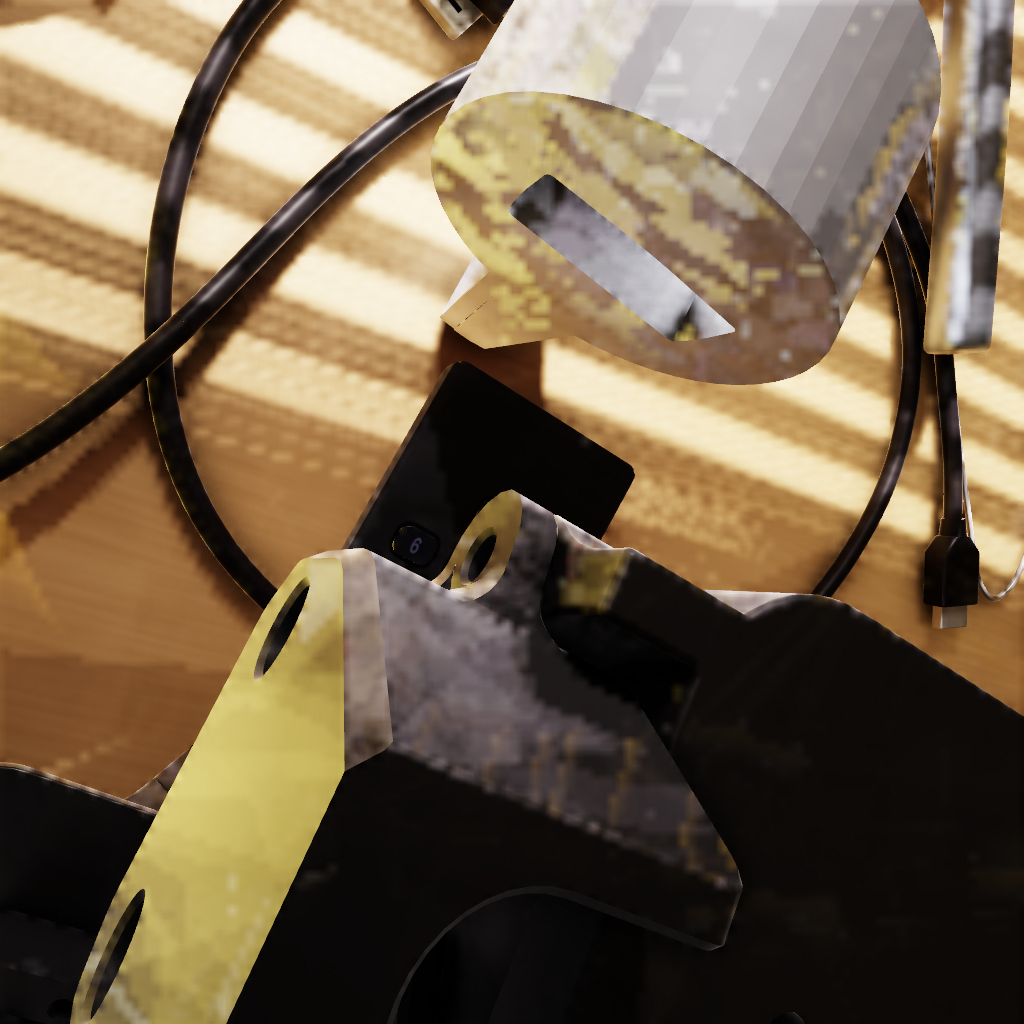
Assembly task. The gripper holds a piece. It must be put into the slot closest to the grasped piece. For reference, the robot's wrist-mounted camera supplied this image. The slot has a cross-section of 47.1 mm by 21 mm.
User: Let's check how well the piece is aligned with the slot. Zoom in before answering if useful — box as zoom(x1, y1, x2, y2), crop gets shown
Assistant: zoom(350, 40, 920, 610)
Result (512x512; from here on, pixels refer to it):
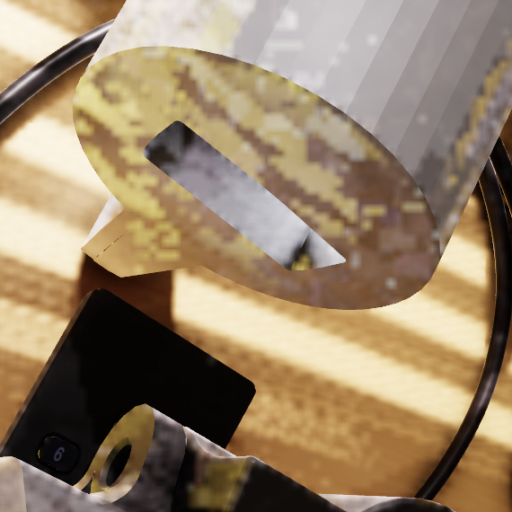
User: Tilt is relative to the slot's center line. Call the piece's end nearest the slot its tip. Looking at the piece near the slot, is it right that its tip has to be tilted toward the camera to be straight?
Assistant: No
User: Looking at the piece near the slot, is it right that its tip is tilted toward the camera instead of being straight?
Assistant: Yes
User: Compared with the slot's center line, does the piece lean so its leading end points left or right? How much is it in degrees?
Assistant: right, 1°
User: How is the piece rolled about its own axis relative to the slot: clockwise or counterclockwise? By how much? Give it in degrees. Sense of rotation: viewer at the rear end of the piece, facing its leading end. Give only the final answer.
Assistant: counterclockwise, 6°
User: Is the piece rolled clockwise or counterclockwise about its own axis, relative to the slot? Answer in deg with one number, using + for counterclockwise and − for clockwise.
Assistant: 6
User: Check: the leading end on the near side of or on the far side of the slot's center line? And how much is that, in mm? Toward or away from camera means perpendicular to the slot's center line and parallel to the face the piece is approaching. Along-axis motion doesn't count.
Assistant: far side, 17 mm
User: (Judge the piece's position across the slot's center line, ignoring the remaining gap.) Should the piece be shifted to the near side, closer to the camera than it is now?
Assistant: Yes
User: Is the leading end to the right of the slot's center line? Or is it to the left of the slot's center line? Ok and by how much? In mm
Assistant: 0 mm
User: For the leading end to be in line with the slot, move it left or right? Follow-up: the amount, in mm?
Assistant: 0 mm
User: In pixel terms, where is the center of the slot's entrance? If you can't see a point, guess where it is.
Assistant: (243, 205)
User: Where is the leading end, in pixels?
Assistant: (171, 337)
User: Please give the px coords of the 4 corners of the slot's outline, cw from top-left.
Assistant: (135, 150), (180, 117), (351, 260), (292, 274)
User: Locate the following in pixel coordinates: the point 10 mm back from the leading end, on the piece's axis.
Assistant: (150, 375)
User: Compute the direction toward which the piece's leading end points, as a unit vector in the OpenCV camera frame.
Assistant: [0.48, -0.87, 0.07]
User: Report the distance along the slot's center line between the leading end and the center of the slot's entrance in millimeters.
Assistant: 28 mm
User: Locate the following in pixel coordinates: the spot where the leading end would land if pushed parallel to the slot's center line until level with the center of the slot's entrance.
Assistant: (225, 235)
